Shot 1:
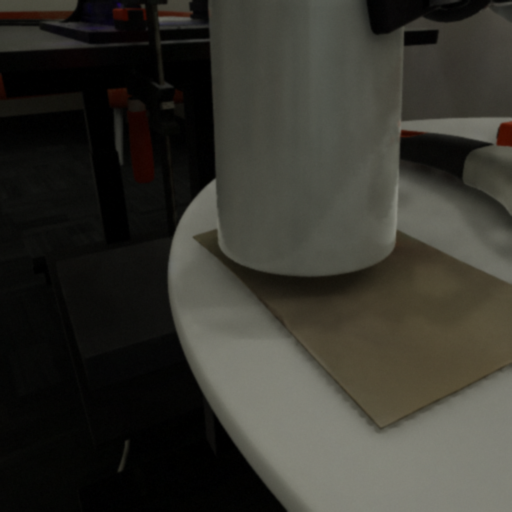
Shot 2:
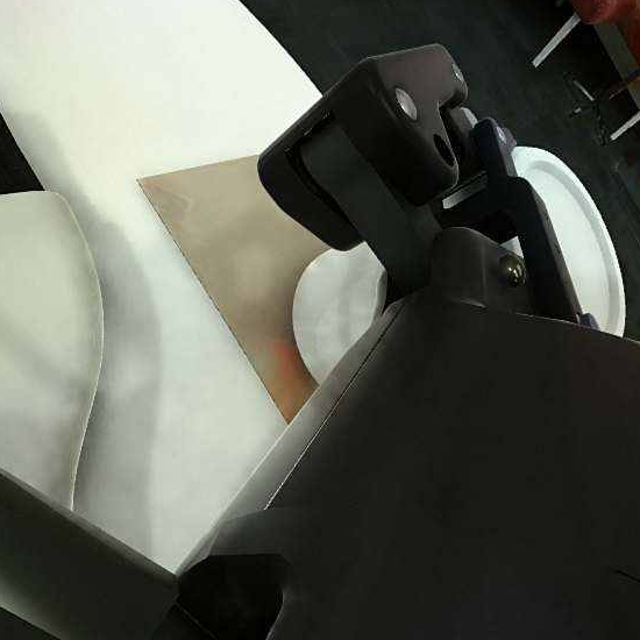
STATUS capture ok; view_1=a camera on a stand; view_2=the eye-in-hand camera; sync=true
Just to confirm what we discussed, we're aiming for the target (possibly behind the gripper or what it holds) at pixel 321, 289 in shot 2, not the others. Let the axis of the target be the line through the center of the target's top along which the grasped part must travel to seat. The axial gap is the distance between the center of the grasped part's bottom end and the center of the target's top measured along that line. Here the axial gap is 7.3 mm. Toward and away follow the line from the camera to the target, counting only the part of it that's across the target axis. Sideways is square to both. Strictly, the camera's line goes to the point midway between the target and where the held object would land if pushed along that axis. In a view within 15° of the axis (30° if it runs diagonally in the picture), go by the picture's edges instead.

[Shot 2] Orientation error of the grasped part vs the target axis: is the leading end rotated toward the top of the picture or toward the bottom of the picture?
Up
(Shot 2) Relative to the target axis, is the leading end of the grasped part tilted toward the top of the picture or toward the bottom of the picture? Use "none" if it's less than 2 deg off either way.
Up
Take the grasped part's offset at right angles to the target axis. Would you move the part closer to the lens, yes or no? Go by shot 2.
Yes
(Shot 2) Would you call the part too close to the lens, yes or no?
No
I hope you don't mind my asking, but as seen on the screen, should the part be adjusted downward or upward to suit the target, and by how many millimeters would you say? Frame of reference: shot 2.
Upward, 30 mm
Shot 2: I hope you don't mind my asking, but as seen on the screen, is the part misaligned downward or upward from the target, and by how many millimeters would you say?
Downward, 30 mm
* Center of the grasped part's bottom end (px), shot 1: (304, 239)
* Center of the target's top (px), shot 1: (351, 271)
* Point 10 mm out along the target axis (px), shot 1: (353, 253)
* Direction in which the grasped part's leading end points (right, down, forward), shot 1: [0.03, 0.91, 0.41]
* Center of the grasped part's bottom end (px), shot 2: (365, 326)
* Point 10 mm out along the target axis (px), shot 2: (331, 282)
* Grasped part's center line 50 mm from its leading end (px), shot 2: (429, 302)
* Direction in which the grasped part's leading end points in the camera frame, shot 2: [-0.63, 0.26, 0.73]
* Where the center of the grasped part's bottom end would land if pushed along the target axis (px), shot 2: (358, 329)
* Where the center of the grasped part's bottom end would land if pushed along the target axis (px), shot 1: (304, 251)
